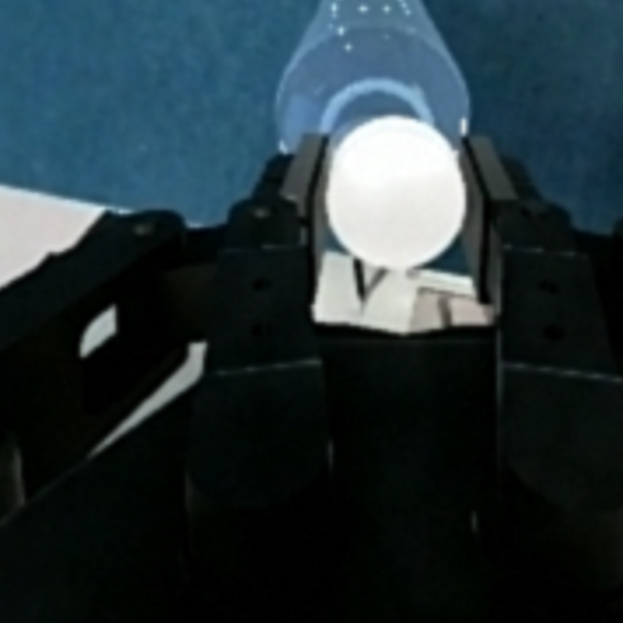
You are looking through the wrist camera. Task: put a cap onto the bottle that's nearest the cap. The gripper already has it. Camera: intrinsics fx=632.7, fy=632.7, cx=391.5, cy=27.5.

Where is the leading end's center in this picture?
(394, 181)
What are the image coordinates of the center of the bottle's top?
(377, 136)
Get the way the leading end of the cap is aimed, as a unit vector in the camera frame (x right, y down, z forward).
[-0.02, -0.09, 1.00]
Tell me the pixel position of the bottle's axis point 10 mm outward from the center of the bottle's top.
(378, 150)
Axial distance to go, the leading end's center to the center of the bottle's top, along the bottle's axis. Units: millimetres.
Hard to tell from this far: about 11 to 30 mm. A closer look would help.
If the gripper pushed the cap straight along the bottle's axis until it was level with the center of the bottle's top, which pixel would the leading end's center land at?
(392, 151)
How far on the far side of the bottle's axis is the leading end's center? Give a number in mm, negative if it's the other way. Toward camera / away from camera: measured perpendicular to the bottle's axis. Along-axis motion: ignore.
4
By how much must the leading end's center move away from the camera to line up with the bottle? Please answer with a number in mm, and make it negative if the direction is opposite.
-4
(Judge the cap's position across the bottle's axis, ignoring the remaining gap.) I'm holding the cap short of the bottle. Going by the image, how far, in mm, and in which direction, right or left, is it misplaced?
4 mm, right
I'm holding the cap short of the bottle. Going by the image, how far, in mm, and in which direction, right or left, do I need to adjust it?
4 mm, left
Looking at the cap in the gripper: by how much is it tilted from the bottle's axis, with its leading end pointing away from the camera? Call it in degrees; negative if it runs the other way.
5.8
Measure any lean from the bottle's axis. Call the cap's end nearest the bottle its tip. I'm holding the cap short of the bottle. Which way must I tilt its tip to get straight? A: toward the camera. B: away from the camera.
A
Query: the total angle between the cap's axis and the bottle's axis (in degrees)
5.8
